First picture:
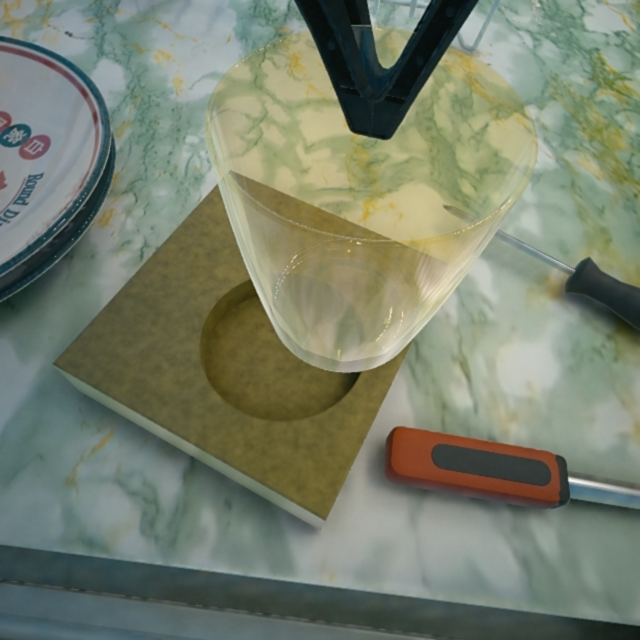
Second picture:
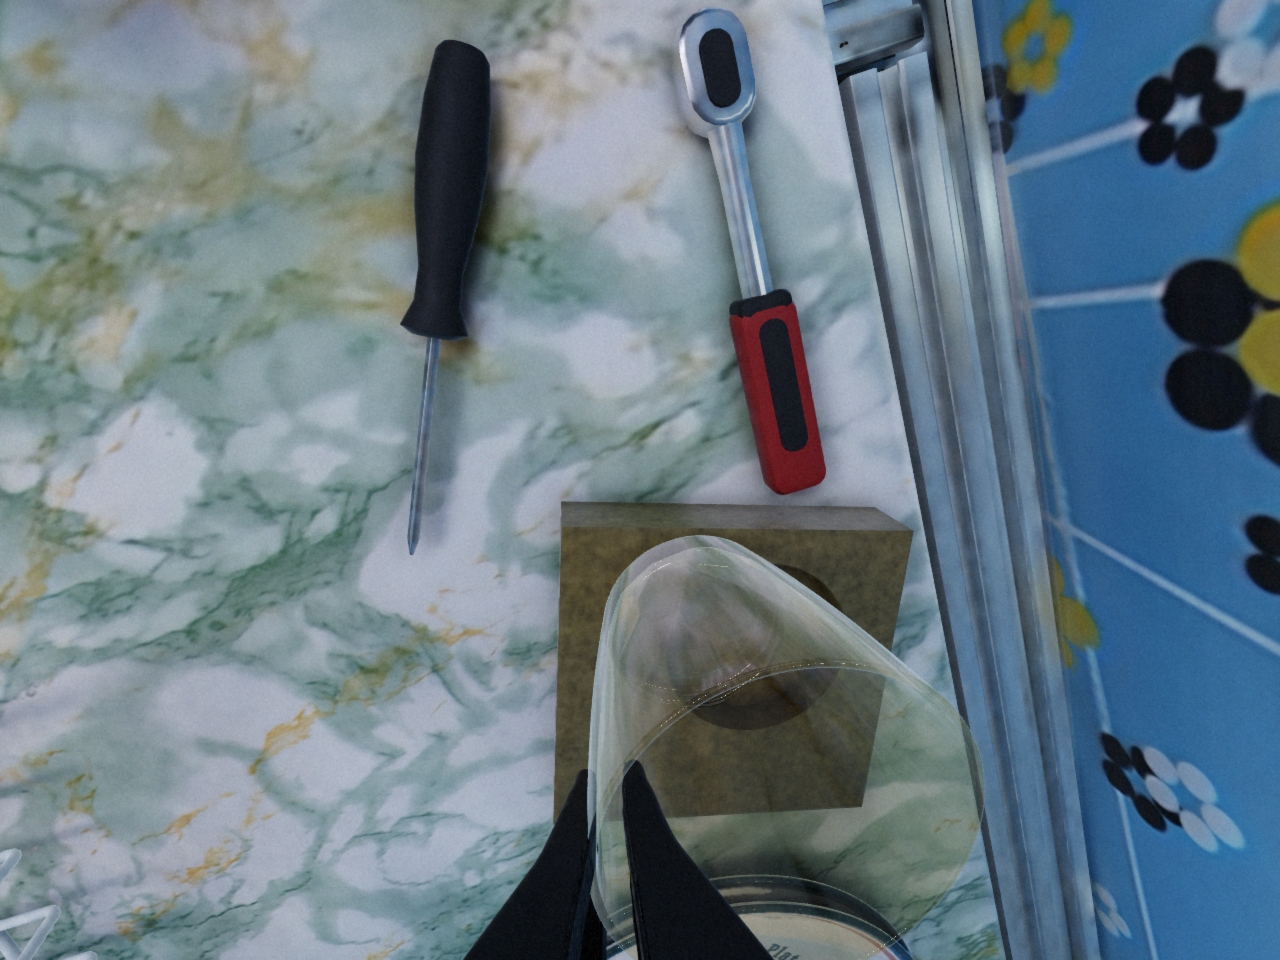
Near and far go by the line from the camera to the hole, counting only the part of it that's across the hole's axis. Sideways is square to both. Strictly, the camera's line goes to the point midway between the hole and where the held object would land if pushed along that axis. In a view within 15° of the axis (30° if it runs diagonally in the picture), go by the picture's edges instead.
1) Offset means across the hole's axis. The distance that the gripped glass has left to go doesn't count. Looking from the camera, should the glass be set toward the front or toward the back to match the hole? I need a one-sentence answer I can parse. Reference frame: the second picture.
It should be set toward the back.
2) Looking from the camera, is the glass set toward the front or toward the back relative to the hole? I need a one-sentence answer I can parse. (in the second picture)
It is set toward the front.
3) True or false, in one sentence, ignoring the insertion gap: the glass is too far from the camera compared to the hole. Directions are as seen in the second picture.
False, it is not too far from the camera.
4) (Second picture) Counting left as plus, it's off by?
15.0 mm
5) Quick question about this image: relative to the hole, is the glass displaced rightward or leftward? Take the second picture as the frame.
It's displaced leftward.
